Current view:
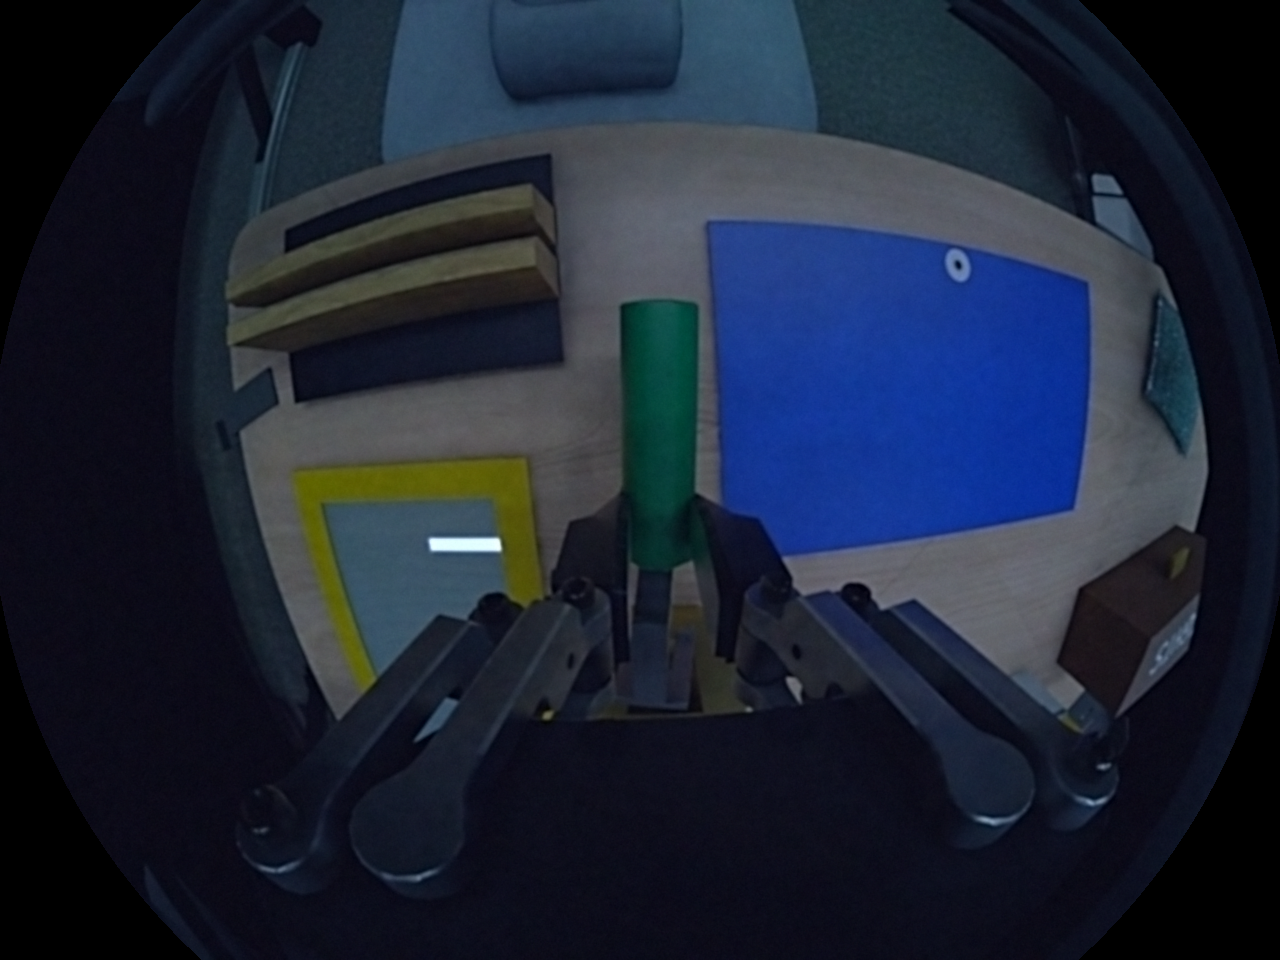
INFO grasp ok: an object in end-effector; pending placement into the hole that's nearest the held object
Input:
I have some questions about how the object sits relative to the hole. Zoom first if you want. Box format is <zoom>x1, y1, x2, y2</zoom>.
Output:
<zoom>350, 280, 1030, 960</zoom>
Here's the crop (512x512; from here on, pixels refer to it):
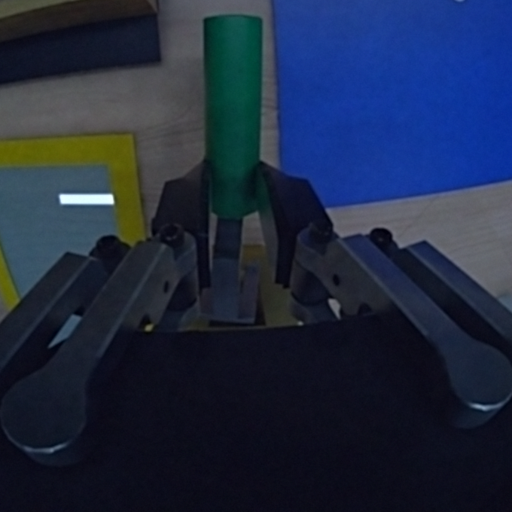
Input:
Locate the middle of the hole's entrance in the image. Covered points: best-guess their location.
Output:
(234, 296)
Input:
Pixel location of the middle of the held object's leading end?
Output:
(230, 289)
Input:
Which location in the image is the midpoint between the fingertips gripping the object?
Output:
(231, 166)
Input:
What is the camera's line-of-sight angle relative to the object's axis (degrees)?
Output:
48
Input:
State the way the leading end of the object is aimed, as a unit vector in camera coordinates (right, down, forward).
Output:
[0.00, 0.95, 0.31]
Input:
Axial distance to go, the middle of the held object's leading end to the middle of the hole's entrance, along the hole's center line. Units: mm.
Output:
7 mm
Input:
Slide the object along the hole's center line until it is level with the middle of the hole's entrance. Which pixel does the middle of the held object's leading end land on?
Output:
(230, 300)
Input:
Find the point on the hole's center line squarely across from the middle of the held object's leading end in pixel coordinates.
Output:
(235, 285)
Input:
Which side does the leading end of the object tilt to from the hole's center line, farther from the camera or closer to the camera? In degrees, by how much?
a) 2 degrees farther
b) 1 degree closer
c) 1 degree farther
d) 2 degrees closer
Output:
a
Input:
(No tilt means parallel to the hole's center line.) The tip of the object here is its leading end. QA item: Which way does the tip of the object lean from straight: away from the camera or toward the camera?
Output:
The tip leans 2° away from the camera.
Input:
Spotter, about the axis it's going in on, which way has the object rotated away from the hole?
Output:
Clockwise
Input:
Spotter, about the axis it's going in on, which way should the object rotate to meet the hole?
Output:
Counterclockwise
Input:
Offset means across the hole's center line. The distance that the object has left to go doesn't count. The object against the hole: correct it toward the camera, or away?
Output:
away
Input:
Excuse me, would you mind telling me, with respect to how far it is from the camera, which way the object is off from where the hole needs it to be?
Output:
Too near the camera
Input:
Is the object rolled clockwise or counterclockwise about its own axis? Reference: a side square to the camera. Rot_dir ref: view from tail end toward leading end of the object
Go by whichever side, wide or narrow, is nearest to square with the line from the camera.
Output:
Clockwise
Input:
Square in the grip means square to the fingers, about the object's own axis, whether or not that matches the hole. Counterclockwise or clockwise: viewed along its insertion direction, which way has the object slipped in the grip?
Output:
It has slipped clockwise in the grip.
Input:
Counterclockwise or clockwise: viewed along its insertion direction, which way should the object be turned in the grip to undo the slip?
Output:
It should be turned counterclockwise in the grip.
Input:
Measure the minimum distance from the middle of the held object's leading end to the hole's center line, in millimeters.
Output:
4
